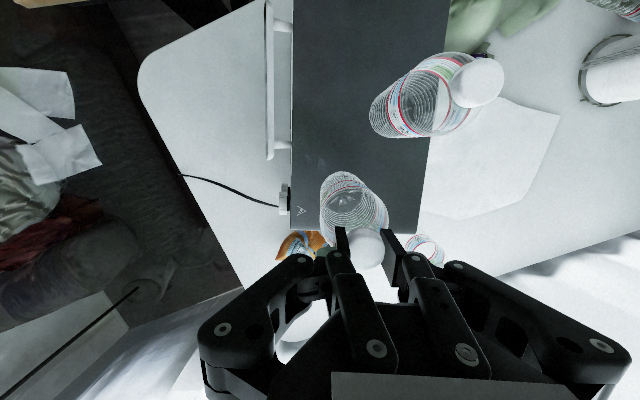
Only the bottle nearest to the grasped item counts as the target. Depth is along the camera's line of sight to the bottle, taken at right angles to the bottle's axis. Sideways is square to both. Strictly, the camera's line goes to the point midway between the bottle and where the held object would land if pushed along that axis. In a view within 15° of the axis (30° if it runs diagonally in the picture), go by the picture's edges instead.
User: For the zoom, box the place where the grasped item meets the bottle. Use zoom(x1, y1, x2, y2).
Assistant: zoom(300, 170, 400, 270)
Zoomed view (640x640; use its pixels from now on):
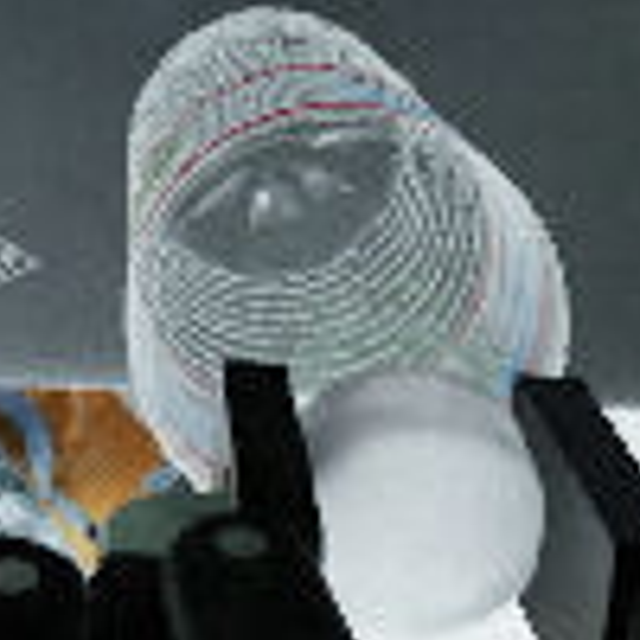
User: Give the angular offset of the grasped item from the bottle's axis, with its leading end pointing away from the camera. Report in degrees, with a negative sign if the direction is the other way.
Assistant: -9
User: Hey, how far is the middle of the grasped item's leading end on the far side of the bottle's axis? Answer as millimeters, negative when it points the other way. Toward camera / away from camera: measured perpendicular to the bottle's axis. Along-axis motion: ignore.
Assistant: -3.5
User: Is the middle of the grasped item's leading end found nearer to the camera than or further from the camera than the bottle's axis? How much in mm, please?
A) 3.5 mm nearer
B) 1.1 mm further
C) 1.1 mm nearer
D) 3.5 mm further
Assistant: A
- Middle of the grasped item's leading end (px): (399, 476)
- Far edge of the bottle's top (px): (423, 529)
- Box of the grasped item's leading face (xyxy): [270, 364, 527, 580]
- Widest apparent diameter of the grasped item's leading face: 258 px
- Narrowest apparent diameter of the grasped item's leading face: 213 px
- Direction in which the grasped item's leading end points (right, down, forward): [0.01, -0.40, 0.92]
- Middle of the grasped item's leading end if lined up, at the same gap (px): (413, 503)
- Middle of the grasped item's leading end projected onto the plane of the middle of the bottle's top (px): (371, 404)
